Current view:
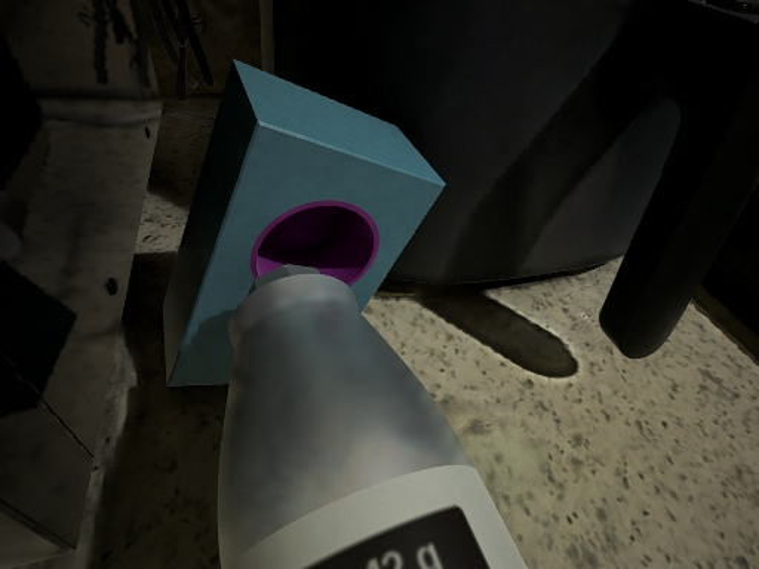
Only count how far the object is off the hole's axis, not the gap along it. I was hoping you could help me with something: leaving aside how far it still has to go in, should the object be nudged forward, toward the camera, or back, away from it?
back
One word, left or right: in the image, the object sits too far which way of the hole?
left
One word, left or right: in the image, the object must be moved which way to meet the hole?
right
